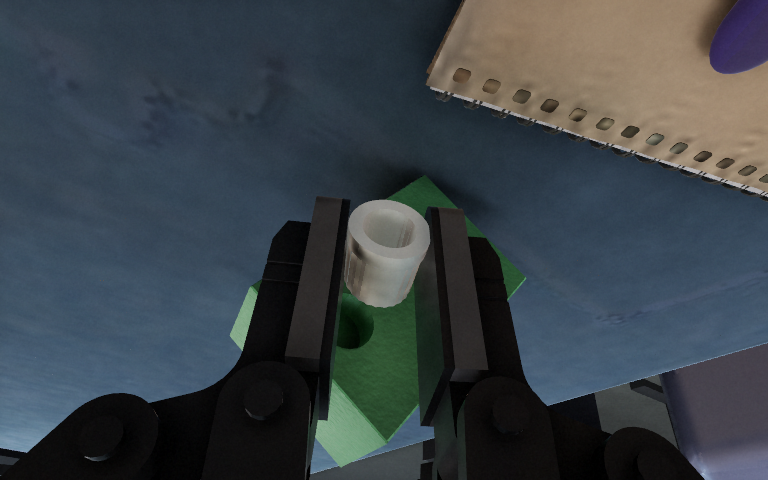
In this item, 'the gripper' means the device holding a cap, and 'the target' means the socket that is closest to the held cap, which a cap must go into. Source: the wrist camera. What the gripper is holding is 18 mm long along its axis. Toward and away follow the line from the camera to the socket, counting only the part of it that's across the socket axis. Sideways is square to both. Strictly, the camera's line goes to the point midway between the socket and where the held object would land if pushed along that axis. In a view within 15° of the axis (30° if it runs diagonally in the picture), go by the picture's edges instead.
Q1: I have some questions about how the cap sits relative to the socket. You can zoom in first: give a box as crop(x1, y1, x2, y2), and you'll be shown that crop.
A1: crop(230, 150, 470, 390)
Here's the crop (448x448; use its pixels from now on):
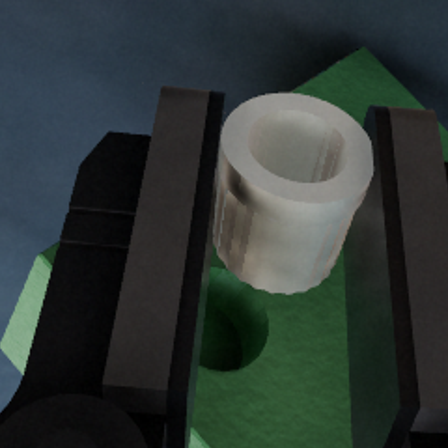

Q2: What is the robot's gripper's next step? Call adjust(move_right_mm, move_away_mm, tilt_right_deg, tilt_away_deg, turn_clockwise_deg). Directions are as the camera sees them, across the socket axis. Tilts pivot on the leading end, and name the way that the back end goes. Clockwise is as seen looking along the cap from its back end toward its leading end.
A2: adjust(-0.2, 5.4, 16, 0, 0)

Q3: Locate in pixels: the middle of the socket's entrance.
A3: (216, 317)

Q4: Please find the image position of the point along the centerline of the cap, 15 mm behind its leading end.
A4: (296, 164)

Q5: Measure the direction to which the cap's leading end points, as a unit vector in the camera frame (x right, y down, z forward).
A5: [-0.17, 0.68, 0.71]

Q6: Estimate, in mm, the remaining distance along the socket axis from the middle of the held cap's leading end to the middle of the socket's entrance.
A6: 28.1 mm

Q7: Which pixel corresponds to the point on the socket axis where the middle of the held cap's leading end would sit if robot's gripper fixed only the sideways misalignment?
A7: (295, 224)

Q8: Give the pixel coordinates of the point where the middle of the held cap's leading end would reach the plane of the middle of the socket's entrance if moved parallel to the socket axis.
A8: (195, 343)
